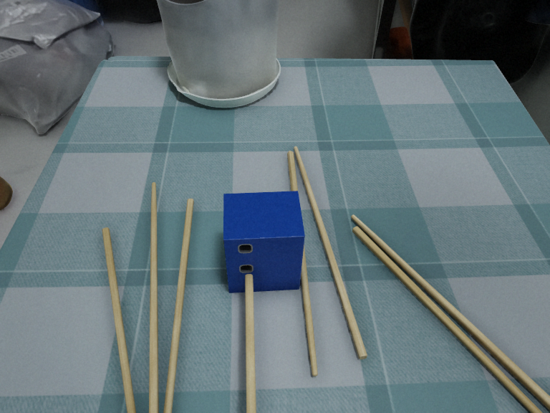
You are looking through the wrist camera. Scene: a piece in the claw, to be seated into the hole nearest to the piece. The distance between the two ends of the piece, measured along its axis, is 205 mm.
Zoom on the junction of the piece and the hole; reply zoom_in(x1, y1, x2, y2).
zoom_in(190, 230, 290, 330)
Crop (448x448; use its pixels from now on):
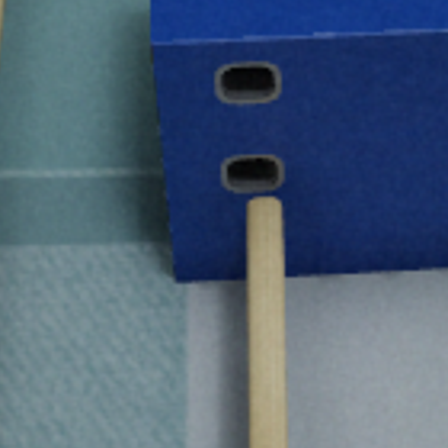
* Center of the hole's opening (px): (252, 173)
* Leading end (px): (264, 207)
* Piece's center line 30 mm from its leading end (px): (267, 379)
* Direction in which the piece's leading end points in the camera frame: [-0.06, -0.64, 0.77]
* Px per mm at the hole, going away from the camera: 4.1
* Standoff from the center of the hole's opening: 2 mm
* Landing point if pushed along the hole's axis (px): (263, 194)

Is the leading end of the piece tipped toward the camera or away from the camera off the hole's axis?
Away

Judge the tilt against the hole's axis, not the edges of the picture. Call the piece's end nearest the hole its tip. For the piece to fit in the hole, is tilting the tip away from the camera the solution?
No

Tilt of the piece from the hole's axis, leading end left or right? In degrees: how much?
Right, 1.0°

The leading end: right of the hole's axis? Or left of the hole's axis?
Right

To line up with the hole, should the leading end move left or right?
Left

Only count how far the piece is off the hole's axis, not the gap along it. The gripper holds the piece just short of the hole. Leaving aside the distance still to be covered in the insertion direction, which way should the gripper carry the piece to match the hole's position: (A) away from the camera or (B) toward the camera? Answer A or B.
B

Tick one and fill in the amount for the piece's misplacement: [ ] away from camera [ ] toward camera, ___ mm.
Away from camera, 5 mm
